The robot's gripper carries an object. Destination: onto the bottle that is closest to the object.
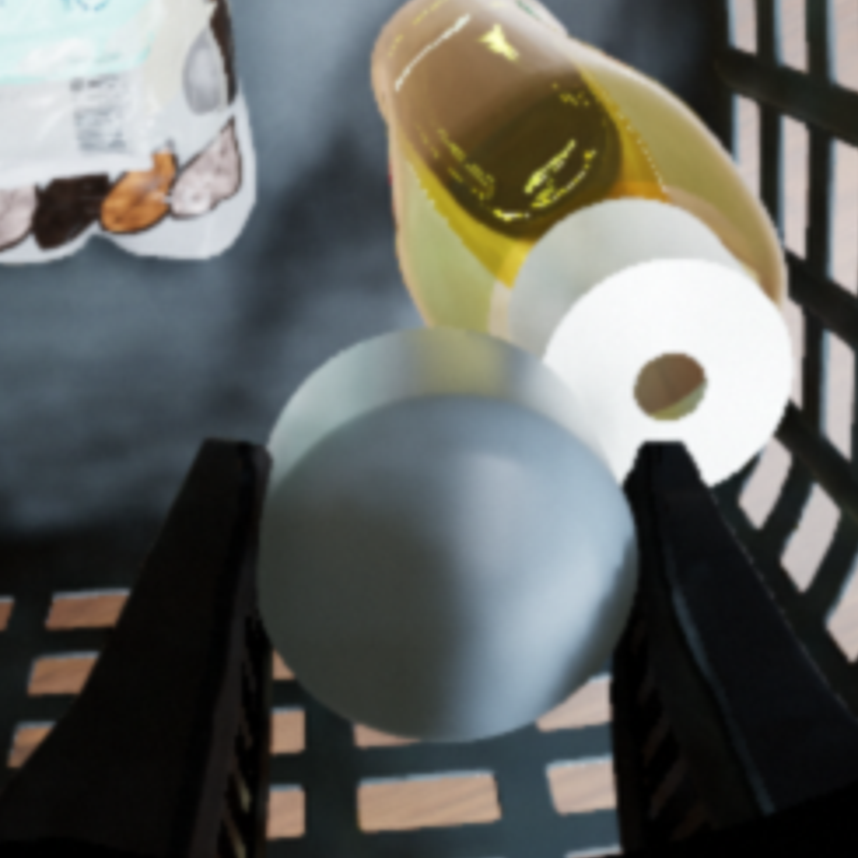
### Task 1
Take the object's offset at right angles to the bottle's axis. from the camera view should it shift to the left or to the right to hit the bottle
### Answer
to the right
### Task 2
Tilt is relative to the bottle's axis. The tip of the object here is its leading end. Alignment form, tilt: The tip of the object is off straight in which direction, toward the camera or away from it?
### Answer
The tip is off straight by 5° away from the camera.
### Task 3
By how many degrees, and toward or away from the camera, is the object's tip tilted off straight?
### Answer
5 degrees, away from the camera.
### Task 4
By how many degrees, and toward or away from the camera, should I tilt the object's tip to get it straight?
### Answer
5 degrees, toward the camera.
